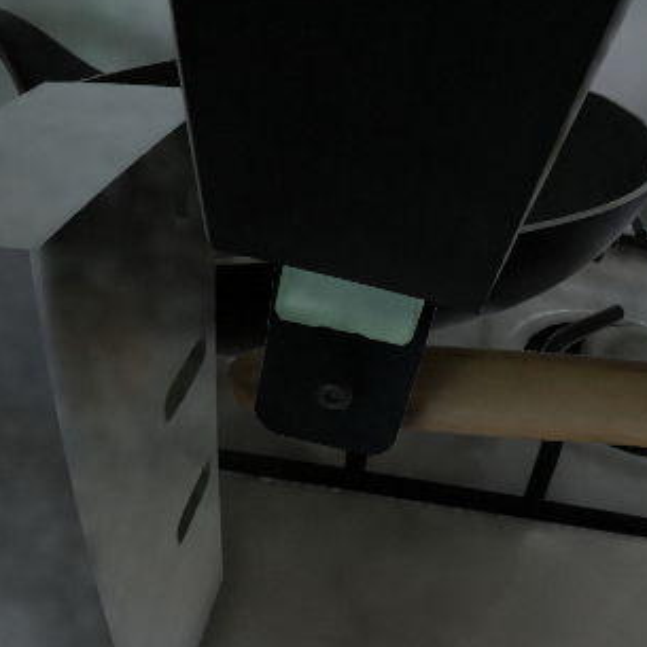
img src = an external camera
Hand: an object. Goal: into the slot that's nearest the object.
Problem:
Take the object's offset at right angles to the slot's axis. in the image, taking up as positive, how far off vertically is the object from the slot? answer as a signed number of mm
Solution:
+1.3 mm
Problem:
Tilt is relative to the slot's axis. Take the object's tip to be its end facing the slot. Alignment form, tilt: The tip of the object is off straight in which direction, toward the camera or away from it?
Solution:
The tip is off straight by 6.9° away from the camera.
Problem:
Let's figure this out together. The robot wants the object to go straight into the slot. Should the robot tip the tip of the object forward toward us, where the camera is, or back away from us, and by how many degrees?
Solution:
Forward toward us, 6.9 degrees.
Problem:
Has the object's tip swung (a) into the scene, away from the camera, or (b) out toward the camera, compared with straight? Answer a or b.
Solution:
a
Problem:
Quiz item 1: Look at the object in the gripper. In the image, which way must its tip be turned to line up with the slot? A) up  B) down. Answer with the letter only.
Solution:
A
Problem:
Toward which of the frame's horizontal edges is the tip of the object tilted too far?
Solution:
Toward the bottom edge
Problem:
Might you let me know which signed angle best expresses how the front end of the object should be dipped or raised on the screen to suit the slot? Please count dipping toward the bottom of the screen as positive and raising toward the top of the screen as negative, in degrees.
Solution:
-8.3°
